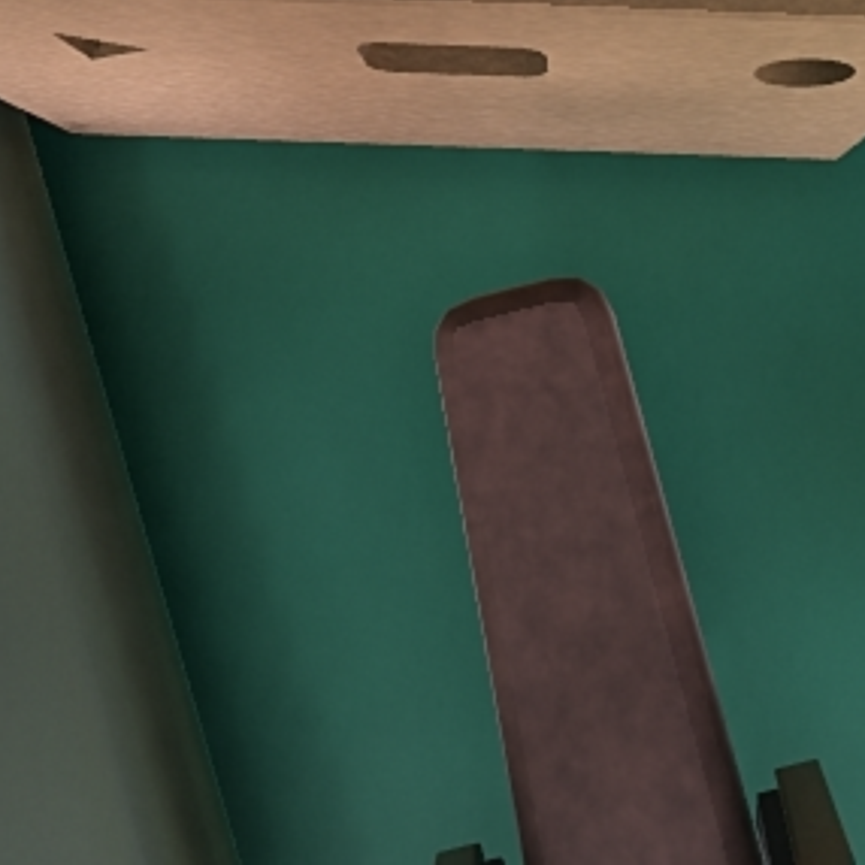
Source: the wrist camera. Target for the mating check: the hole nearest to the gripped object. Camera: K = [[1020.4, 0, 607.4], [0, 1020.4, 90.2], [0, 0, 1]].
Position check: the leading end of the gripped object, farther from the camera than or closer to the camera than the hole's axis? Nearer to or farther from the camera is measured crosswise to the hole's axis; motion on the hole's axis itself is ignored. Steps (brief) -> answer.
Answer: Leading end at [515, 288], hole at [454, 60]
Gap along the axis ≈ 22.9 mm
Pushed straight in, it lands at [525, 76]
Its miss has a component of 11.1 px farther from the camera
Scale that way ≈ 2.63 px/mm
Offset = 11.1 / 2.63 = 4.2 mm
Final answer: farther
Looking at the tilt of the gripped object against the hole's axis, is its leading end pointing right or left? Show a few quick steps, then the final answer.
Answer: Leading end at [515, 288]
50 mm back along its center line: [632, 823]
If it were straight, that would be at [487, 847]
The difference has a component of 144.1 px right
At about 10.9 px/mm, that's 144.1 / 10.9 = 13.2 mm
Its rear end leans asin(13.2 / 50) = 15° that way, so its leading end points left
Final answer: left
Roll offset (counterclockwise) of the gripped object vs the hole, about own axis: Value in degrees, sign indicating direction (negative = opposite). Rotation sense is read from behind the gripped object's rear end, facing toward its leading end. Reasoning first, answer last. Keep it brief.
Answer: Across its leading end, its midline runs from [443, 306] to [587, 269]
Matched to the hole, that would run from [441, 306] to [587, 270]
So it's rolled about 7° counterclockwise
Final answer: 7
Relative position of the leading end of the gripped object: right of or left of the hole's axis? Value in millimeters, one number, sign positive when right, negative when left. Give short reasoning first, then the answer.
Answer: Leading end at [515, 288], hole at [454, 60]
Gap along the axis ≈ 22.9 mm
Pushed straight in, it lands at [525, 76]
Its miss has a component of 71.7 px right
Scale that way ≈ 9.39 px/mm
Offset = 71.7 / 9.39 = 7.6 mm
Final answer: 7.6
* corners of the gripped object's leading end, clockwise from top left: [432, 305], [582, 267], [591, 271], [453, 306]
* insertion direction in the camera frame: [0.03, -0.96, 0.27]
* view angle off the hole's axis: 73°
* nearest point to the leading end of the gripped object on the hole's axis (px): [439, 282]
